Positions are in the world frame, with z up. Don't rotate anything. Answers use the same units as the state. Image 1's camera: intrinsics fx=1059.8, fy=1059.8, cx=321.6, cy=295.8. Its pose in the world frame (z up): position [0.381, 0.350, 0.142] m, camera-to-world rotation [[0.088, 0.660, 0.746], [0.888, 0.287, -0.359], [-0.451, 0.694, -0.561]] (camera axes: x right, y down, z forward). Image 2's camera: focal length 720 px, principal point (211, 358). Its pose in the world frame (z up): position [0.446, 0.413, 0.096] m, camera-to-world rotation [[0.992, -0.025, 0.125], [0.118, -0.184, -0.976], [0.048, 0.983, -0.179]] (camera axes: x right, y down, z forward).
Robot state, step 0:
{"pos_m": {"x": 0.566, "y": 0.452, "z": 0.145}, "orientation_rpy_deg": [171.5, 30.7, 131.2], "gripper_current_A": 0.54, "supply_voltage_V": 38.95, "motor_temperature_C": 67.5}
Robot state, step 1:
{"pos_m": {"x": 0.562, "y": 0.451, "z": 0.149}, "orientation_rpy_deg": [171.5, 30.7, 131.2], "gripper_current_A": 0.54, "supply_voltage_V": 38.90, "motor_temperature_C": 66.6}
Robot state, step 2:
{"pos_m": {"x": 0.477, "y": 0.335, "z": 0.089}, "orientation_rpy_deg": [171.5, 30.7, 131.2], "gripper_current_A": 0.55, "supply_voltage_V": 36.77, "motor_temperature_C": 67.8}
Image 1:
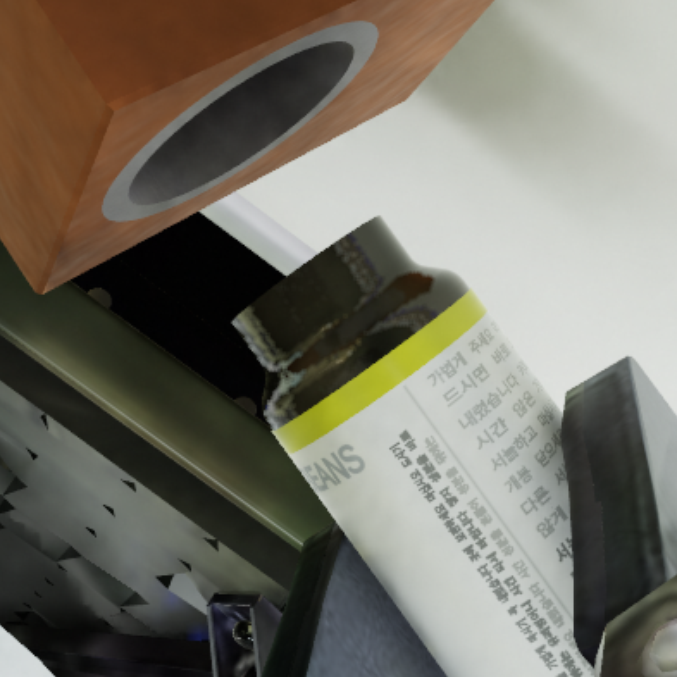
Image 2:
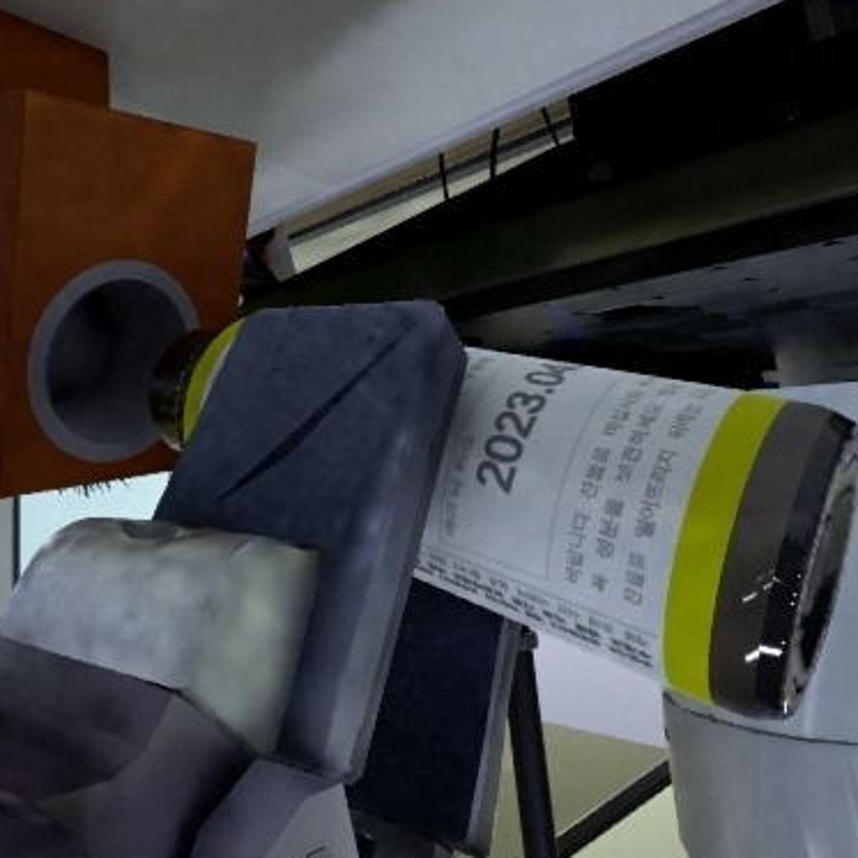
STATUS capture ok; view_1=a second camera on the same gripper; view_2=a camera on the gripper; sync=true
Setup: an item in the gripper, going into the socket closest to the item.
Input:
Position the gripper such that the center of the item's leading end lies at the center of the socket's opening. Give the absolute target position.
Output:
{"x": 0.466, "y": 0.326, "z": 0.083}
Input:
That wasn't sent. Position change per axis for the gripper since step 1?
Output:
{"x": -0.085, "y": -0.116, "z": -0.060}
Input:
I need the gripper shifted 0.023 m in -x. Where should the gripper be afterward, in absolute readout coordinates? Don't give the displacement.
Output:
{"x": 0.454, "y": 0.335, "z": 0.089}
